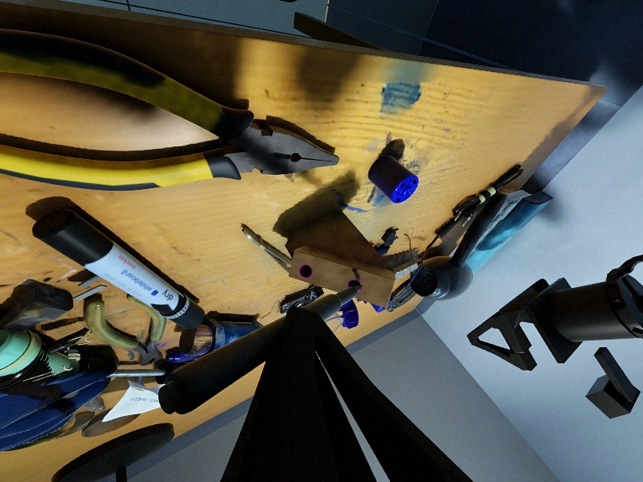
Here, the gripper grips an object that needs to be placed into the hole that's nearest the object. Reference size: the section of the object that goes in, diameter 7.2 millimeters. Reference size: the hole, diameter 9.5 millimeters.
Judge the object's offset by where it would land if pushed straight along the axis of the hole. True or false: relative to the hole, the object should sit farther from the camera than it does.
True

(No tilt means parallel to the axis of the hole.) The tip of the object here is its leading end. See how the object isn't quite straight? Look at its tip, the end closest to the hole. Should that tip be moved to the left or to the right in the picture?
Left

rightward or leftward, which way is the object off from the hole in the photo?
rightward

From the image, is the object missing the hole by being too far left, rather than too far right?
No

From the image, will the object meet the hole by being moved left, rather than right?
Yes
